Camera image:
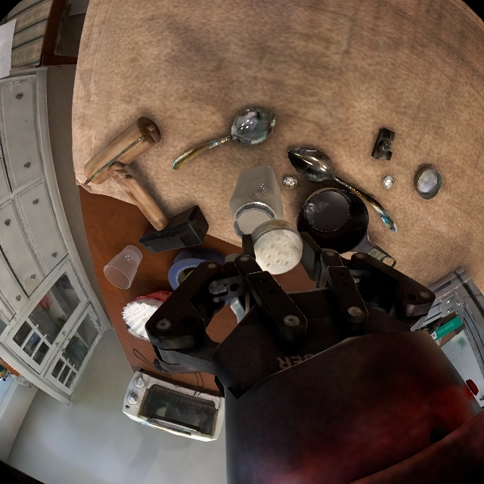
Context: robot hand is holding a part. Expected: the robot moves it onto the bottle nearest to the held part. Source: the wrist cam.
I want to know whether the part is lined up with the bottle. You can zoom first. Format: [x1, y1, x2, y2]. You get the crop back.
[220, 170, 350, 300]
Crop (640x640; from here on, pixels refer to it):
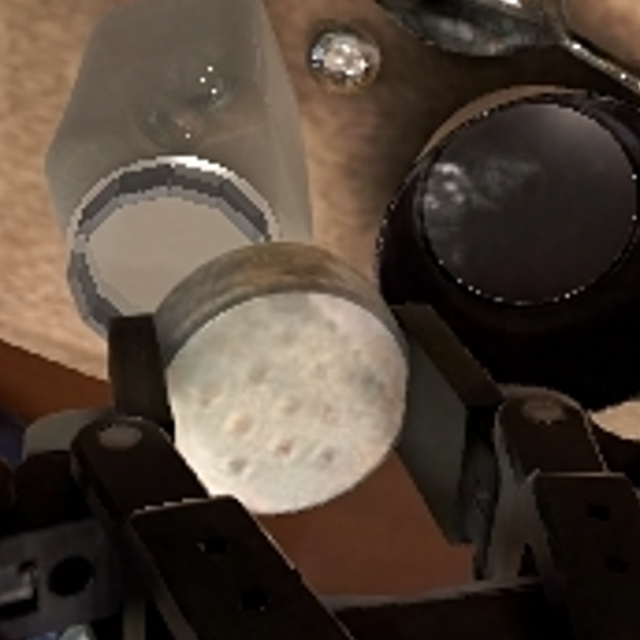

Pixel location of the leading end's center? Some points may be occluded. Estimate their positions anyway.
(266, 355)

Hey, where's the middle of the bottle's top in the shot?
(170, 280)

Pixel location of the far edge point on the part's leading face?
(257, 460)

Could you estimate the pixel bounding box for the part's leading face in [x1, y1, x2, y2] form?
[138, 239, 390, 458]

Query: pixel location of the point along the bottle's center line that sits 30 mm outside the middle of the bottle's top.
(155, 385)

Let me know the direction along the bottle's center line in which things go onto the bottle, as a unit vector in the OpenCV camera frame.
[0.12, -0.57, 0.82]

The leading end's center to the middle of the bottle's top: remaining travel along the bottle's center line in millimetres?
14.6 mm

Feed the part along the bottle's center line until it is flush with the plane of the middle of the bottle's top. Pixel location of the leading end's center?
(266, 306)

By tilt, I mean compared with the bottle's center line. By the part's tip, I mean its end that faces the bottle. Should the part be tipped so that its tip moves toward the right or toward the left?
Its tip should move toward the right.

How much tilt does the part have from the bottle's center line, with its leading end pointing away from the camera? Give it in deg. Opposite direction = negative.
4.7

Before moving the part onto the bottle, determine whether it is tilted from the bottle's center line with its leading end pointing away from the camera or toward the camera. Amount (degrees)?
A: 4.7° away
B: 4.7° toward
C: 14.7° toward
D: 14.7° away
A

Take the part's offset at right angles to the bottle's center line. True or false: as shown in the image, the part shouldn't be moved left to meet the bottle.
False

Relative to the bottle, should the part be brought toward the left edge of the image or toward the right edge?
It should be brought toward the left edge.

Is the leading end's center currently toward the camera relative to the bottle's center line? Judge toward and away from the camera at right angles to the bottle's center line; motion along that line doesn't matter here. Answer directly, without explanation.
no

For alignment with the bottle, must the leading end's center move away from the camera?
no

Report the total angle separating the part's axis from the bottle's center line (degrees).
11.2°
